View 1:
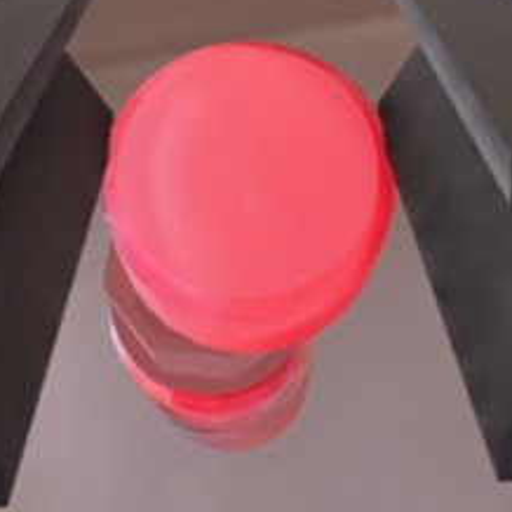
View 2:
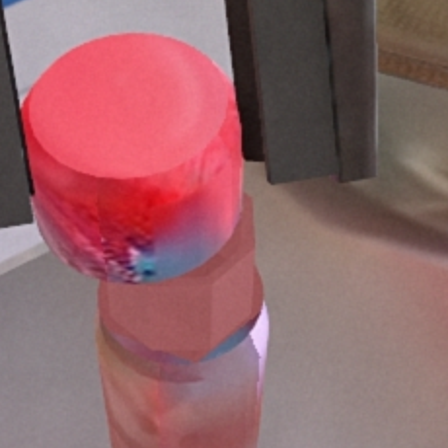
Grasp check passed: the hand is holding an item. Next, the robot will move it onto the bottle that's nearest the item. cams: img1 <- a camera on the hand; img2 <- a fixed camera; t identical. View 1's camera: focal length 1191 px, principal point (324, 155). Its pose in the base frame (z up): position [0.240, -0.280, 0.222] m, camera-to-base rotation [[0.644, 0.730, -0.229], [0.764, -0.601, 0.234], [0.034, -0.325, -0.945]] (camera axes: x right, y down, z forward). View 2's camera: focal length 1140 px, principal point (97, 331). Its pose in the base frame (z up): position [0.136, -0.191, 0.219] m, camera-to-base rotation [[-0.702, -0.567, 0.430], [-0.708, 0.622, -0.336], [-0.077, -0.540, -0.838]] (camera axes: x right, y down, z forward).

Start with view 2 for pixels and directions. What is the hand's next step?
Shift the item 5.6 mm to the right and 2.4 mm further from the camera. Then slide it straight on.

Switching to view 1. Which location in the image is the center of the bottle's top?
(202, 258)

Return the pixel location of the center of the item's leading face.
(250, 222)

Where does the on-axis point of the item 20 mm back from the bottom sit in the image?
(248, 166)

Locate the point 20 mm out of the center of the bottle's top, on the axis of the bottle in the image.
(189, 210)

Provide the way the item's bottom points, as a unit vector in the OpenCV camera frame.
[-0.05, 0.32, 0.95]

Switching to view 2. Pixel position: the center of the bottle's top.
(178, 224)

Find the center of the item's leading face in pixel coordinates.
(137, 201)

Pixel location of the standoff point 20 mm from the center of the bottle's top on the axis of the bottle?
(175, 130)

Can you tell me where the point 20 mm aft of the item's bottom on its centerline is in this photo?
(127, 98)

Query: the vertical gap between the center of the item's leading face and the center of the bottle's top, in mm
8.8 mm

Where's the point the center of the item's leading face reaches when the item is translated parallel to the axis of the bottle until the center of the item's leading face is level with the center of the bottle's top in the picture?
(140, 239)

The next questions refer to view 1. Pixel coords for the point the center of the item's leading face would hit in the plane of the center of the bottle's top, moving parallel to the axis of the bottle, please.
(252, 242)
